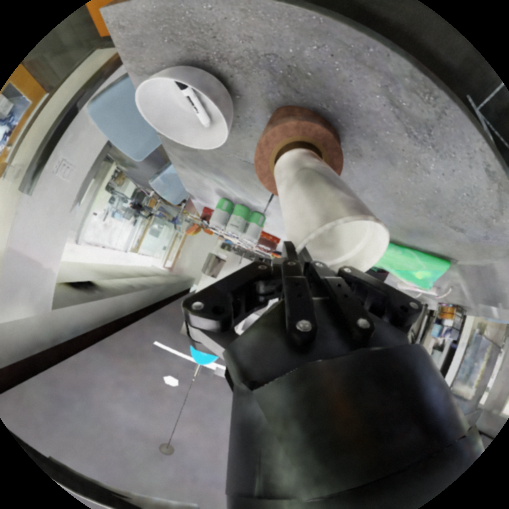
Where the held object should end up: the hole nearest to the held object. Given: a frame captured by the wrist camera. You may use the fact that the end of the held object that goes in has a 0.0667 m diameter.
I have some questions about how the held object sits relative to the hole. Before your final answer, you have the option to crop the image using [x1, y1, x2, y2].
[170, 70, 380, 280]
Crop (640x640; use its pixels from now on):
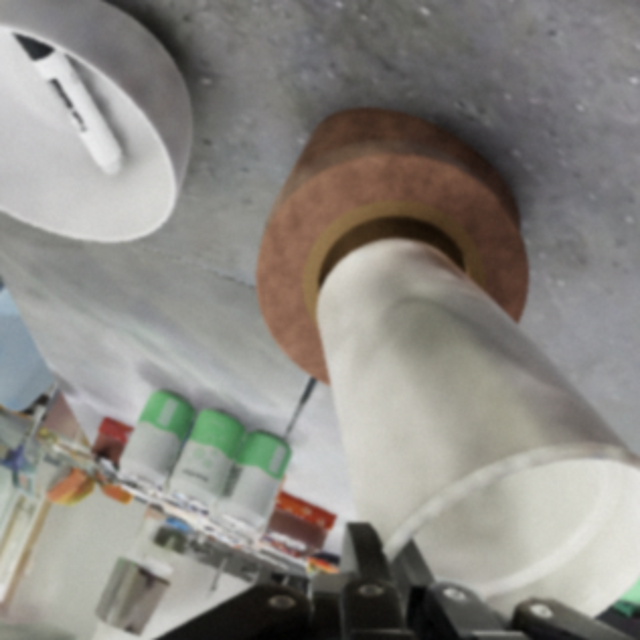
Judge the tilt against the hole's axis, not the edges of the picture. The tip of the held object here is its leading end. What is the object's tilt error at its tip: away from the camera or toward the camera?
The tip is off by 6° toward the camera.
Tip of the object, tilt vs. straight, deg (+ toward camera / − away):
6°
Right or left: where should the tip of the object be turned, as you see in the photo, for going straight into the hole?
right
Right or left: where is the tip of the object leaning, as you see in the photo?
left
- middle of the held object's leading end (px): [390, 304]
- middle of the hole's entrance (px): [395, 287]
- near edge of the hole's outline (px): [377, 217]
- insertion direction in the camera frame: [0.07, -0.75, 0.66]
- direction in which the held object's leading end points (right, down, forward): [-0.11, -0.78, 0.62]
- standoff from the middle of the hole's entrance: 18 mm
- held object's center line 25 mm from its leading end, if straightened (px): [396, 331]
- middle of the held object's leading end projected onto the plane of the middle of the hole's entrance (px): [386, 288]
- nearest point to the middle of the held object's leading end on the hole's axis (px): [399, 303]
